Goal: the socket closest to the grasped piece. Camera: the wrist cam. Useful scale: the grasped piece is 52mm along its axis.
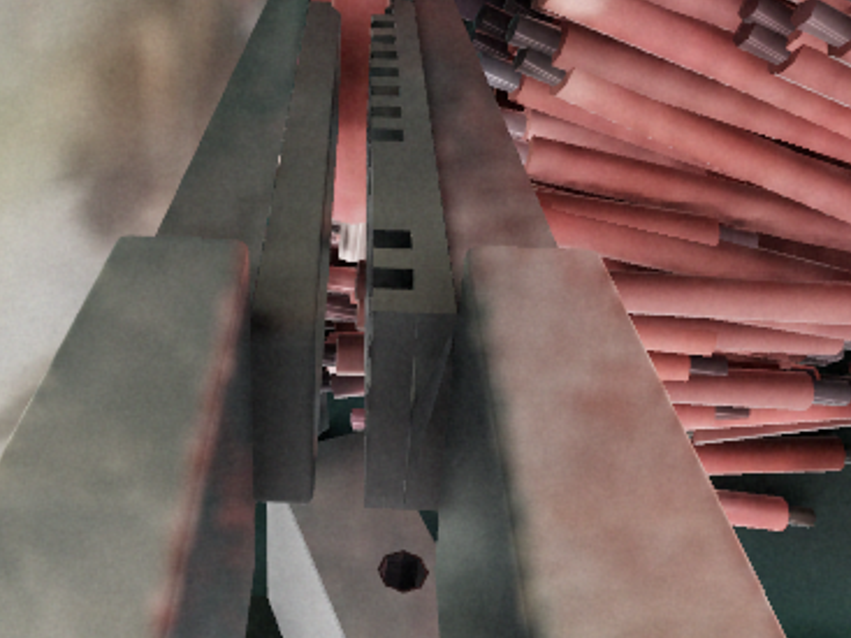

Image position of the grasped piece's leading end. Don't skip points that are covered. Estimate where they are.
(352, 257)
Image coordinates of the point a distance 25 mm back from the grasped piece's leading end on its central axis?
(361, 16)
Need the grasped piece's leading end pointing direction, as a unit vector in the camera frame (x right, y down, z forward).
[-0.01, 0.87, 0.49]
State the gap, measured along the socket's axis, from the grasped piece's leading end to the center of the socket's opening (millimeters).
53.5 mm
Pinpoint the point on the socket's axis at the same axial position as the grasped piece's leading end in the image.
(440, 251)
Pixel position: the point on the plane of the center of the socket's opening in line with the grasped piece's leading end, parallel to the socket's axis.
(335, 578)
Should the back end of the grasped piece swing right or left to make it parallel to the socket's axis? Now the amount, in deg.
right, 1.2°
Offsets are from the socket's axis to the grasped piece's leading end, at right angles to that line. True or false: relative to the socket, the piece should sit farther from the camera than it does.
True
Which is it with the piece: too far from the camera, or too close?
Too close to the camera, 2.3 mm.
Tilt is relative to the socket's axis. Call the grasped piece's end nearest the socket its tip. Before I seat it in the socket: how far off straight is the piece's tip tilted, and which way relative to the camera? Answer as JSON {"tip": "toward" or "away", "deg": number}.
{"tip": "toward", "deg": 7.3}
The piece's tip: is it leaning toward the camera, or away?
toward
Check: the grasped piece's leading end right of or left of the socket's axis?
left
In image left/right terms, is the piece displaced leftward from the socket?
Yes
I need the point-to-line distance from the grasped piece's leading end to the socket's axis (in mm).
9.2 mm
